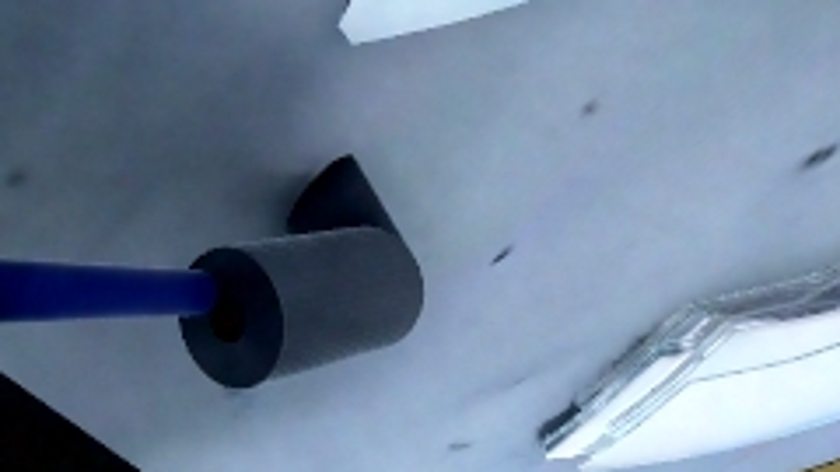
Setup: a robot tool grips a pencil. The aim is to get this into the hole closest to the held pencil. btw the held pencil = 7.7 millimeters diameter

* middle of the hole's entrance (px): (226, 318)
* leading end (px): (202, 292)
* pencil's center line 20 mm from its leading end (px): (135, 292)
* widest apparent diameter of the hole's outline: 49 px
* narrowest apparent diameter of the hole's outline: 35 px
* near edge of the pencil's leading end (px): (220, 289)
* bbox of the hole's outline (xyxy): [209, 294, 245, 342]
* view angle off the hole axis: 45°
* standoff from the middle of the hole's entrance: 5.0 mm
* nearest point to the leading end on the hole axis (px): (206, 323)
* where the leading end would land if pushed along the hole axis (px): (223, 288)
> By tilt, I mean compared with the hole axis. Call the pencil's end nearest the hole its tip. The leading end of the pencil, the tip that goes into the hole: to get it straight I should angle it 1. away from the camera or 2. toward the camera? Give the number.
2
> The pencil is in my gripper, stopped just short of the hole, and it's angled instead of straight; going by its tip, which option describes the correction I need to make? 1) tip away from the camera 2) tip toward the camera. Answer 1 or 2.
2
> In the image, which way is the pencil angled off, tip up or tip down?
Tip down
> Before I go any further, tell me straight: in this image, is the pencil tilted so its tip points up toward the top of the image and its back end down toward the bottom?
No
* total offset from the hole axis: 5.2 mm
